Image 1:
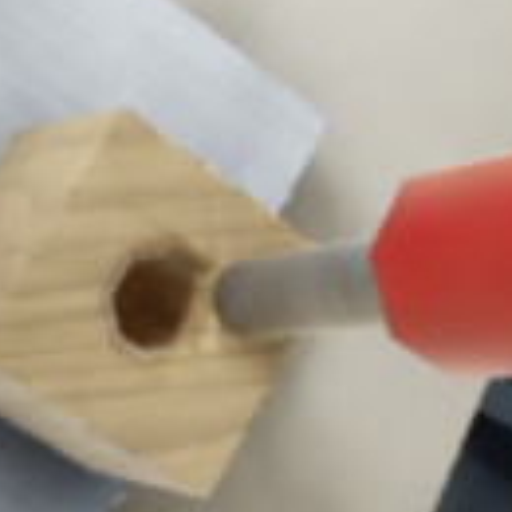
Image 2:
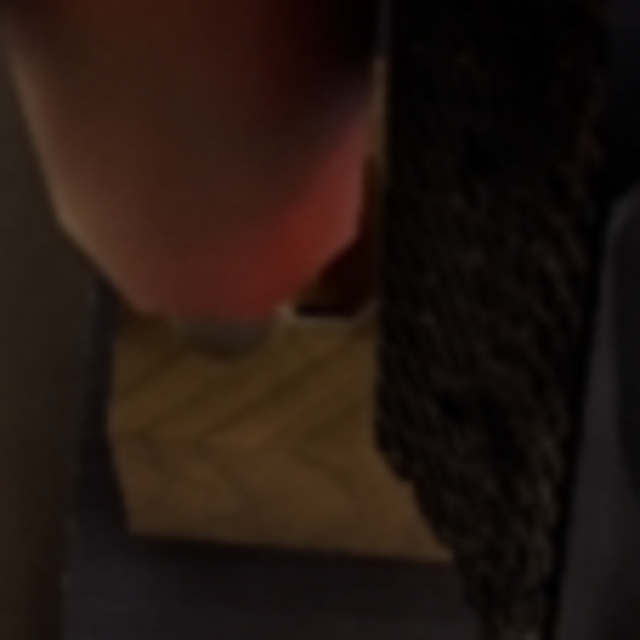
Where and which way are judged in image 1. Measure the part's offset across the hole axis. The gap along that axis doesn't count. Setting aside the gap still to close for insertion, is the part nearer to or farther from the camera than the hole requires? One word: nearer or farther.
farther
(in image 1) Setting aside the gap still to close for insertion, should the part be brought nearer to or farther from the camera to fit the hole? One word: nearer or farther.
nearer
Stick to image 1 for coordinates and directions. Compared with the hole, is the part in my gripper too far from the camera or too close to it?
It's too far from the camera.
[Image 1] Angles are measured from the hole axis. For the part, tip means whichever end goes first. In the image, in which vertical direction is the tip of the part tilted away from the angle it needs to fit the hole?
Down
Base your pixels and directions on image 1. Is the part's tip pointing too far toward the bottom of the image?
Yes
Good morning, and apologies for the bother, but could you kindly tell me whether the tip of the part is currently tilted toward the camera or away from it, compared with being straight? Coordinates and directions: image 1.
Toward
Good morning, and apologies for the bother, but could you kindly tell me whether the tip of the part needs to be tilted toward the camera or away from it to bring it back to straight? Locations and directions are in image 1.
Away
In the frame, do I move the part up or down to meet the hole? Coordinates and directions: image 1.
down
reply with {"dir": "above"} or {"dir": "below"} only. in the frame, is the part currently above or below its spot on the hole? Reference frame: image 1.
{"dir": "above"}
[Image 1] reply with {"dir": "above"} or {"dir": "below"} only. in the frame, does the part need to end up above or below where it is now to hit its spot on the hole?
{"dir": "below"}
